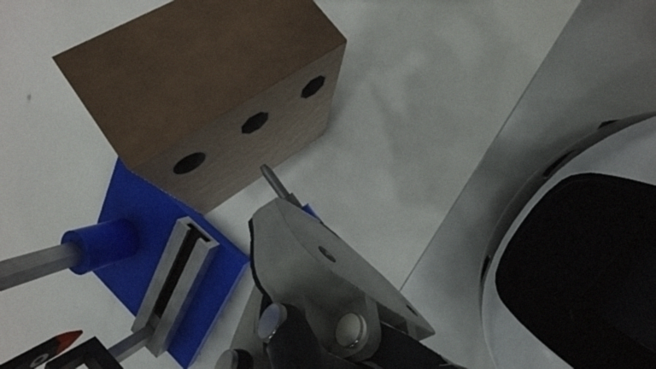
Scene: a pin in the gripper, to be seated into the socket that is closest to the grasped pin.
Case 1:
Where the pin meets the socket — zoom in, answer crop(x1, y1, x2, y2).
crop(180, 80, 310, 210)
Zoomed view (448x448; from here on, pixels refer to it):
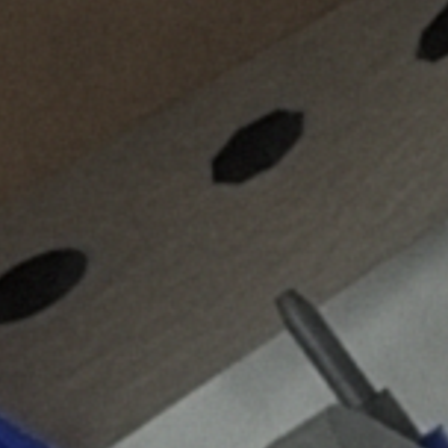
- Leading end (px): (283, 294)
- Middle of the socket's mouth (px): (258, 147)
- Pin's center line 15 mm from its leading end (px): (363, 403)
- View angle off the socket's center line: 65 deg
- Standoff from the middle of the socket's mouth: 17 mm
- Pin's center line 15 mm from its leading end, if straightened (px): (363, 400)
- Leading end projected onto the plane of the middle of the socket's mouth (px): (194, 176)
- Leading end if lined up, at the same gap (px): (345, 260)
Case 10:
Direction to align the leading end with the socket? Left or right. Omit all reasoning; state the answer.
Right
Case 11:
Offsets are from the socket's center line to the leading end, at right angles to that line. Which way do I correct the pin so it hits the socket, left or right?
right
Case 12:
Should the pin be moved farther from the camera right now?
Yes
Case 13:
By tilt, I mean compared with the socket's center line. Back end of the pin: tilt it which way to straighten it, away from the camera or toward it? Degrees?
Toward the camera, 10°
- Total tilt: 10 deg
